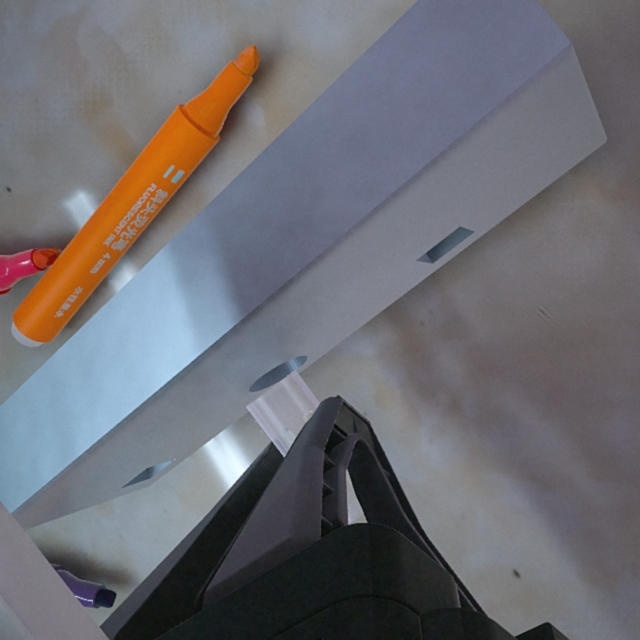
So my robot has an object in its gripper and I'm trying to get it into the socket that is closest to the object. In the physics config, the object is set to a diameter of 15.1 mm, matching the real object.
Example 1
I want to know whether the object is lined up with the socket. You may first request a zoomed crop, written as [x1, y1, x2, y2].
[140, 310, 400, 570]
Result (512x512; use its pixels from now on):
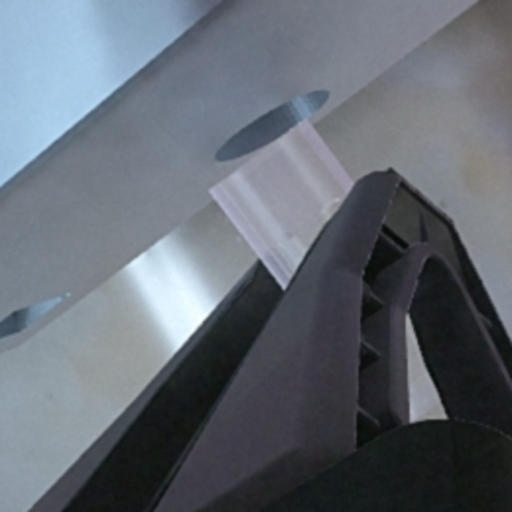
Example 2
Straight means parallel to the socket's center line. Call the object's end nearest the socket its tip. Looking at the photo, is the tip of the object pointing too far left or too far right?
It's pointing too far left.
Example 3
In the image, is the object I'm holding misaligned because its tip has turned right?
No
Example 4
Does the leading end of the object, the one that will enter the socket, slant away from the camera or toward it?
toward
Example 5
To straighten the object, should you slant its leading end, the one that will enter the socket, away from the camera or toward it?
away
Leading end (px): (257, 154)
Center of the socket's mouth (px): (273, 126)
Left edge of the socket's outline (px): (215, 159)
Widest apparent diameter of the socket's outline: 133 px
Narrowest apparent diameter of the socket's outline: 28 px
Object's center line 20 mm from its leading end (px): (352, 283)
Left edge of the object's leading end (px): (208, 190)
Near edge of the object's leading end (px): (258, 153)
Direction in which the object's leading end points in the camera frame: [-0.60, -0.80, 0.03]
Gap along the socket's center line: 2.4 mm
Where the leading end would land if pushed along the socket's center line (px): (248, 137)
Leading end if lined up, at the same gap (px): (282, 142)
